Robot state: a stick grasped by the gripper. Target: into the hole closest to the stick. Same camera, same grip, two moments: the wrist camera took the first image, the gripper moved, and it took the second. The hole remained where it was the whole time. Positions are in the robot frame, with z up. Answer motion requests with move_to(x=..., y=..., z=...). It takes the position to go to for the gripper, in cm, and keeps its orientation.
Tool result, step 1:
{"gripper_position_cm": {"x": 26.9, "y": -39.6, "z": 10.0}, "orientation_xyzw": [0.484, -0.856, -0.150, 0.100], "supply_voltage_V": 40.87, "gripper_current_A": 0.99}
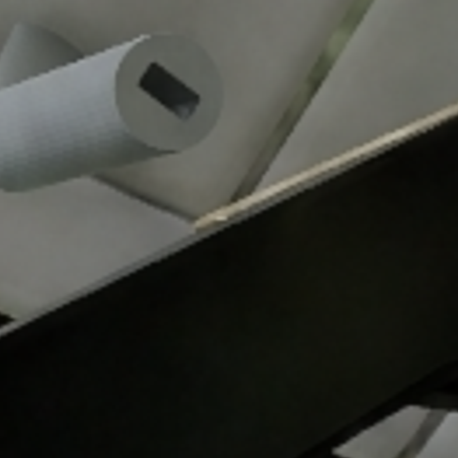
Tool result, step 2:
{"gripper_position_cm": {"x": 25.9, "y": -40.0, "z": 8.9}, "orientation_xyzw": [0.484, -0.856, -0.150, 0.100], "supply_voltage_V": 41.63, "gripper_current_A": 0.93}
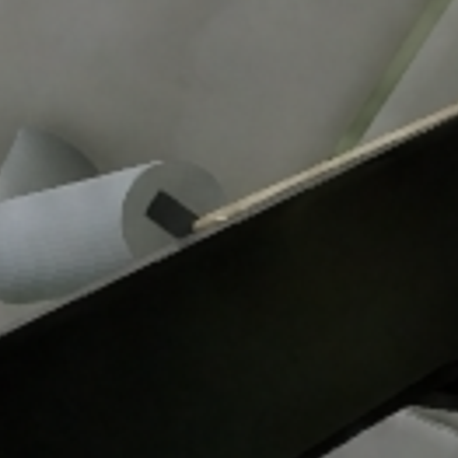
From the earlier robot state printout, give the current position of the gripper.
{"x": 25.9, "y": -40.0, "z": 8.9}

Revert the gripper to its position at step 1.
move_to(x=26.9, y=-39.6, z=10.0)
